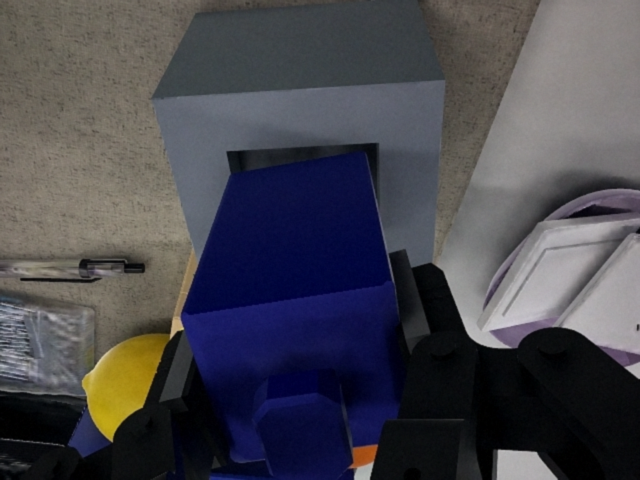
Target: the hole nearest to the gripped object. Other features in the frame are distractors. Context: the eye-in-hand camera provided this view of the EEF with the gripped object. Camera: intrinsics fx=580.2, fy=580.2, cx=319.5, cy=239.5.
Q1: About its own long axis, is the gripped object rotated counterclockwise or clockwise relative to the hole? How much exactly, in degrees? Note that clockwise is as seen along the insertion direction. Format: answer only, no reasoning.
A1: counterclockwise, 6°
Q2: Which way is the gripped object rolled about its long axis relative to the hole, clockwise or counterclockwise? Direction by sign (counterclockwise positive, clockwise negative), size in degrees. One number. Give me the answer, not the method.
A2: 6
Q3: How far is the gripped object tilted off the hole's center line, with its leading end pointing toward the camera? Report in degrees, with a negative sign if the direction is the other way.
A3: -12
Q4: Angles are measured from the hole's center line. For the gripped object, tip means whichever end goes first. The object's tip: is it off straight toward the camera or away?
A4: Away, by 12°.
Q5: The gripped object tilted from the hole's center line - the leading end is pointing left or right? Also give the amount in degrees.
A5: left, 1°
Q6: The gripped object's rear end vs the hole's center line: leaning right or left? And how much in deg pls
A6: right, 1°
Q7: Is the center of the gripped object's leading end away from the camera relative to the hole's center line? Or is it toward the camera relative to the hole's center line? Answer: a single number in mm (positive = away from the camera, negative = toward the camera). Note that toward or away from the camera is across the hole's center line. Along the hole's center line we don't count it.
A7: -0.2
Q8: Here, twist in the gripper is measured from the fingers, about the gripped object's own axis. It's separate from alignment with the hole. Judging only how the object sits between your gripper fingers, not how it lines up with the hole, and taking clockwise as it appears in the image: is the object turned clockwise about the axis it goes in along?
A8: Yes
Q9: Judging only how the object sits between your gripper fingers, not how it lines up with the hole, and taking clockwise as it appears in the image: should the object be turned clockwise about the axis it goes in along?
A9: No
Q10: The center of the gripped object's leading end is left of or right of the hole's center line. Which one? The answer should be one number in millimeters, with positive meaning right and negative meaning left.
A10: 0.6
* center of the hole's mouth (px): [308, 208]
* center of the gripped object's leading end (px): [309, 222]
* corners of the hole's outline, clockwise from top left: [225, 150], [379, 141], [380, 258], [248, 264]
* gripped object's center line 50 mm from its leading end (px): [307, 308]
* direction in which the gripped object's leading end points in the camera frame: [0.00, -0.47, 0.88]
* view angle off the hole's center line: 37°
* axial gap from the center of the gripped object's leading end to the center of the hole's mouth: 8.2 mm
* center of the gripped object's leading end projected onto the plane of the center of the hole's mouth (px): [310, 207]
